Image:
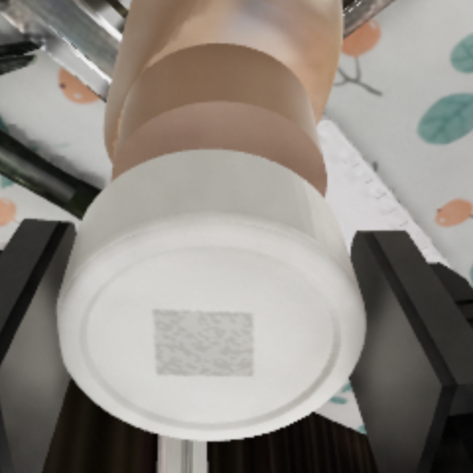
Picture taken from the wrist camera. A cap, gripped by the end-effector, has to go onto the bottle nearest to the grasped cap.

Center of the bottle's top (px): (219, 191)
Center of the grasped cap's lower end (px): (209, 269)
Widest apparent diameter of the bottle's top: 216 px
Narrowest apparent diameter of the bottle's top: 159 px
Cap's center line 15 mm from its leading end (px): (210, 336)
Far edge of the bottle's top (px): (220, 262)
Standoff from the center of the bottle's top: 15.9 mm
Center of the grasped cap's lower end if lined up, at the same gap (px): (221, 262)
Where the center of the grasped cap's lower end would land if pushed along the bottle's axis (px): (209, 198)
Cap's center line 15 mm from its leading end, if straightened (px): (210, 352)
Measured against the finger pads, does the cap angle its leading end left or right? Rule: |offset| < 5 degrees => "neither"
neither
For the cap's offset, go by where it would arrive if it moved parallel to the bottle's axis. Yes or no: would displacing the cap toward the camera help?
Yes
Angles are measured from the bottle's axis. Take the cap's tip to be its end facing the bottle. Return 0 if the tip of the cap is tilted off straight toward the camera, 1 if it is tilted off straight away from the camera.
1
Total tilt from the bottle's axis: 13 degrees
